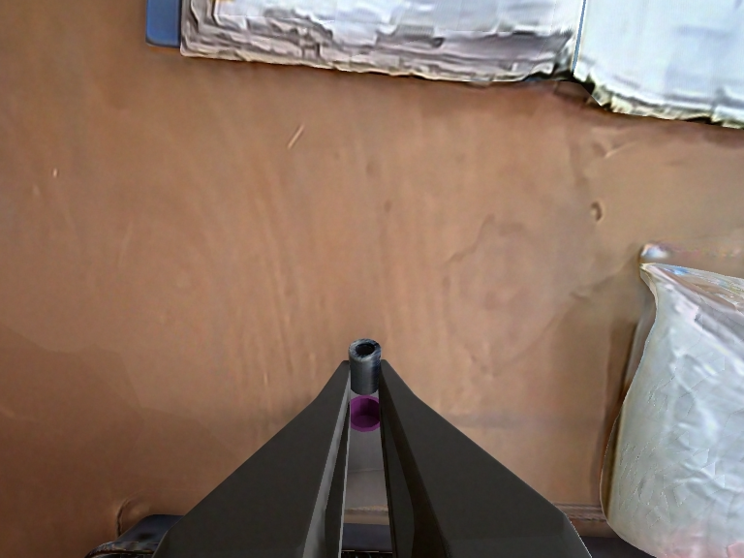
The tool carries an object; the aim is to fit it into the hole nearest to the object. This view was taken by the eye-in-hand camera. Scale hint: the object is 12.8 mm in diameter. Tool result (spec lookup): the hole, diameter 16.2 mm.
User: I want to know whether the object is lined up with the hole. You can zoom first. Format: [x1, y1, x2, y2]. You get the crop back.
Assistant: [280, 300, 450, 470]
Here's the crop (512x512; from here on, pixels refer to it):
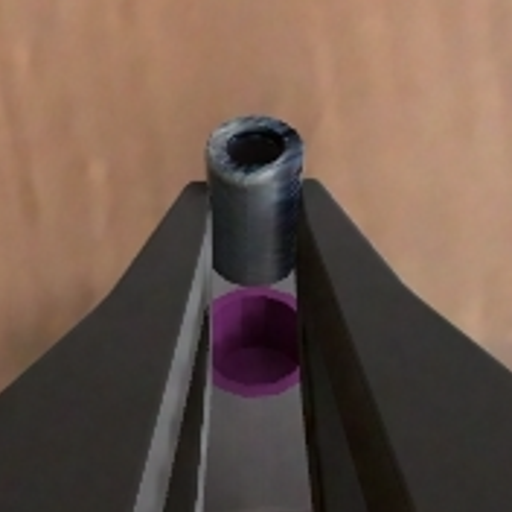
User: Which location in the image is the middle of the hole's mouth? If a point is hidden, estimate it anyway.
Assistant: (256, 338)
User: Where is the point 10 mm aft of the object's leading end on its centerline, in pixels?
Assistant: (254, 196)
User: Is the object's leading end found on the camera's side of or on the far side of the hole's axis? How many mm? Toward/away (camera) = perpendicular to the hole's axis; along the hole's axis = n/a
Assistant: 3.8 mm to the camera's side
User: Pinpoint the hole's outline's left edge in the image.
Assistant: (202, 338)
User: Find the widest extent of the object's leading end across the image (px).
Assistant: 93
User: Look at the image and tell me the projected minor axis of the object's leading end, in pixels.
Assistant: 72
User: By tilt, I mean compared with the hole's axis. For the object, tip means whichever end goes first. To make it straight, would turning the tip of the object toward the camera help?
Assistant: Yes
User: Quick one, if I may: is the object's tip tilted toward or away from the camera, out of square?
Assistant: Away
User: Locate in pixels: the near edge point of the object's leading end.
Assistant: (254, 290)
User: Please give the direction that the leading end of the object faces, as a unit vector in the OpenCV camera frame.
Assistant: [-0.02, 0.90, 0.44]
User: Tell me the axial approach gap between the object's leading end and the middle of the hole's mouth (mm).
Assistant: 20.4
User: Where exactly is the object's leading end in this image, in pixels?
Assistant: (254, 251)
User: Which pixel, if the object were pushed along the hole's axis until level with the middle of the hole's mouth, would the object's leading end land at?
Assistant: (253, 359)
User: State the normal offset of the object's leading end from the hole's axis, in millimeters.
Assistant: 3.8
